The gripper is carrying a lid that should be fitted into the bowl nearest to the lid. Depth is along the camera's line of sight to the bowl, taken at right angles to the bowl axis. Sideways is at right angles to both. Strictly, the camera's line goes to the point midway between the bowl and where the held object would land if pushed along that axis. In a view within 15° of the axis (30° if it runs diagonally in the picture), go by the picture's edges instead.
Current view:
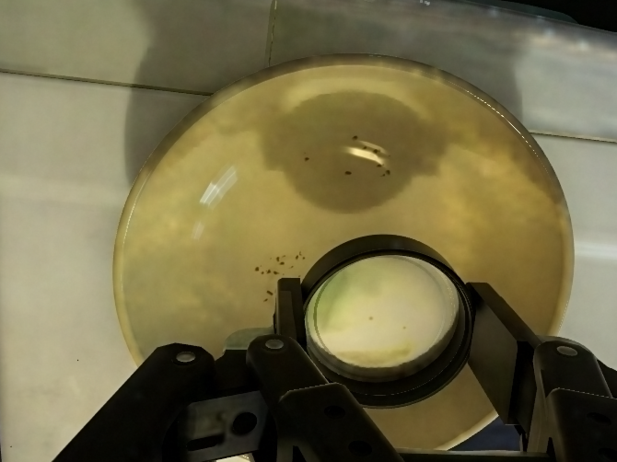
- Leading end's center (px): (378, 311)
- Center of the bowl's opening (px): (342, 288)
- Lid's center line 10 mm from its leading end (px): (384, 328)
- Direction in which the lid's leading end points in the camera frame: [0.01, -0.31, 0.95]
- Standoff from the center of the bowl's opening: 10.5 mm
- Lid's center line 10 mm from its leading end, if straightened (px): (384, 328)
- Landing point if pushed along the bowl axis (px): (371, 295)
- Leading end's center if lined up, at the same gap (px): (347, 304)
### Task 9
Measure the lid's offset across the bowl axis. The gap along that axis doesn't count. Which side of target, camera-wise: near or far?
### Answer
Far.
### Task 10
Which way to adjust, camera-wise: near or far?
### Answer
Near.
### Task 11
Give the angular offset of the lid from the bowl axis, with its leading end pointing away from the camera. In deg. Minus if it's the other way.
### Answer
-1
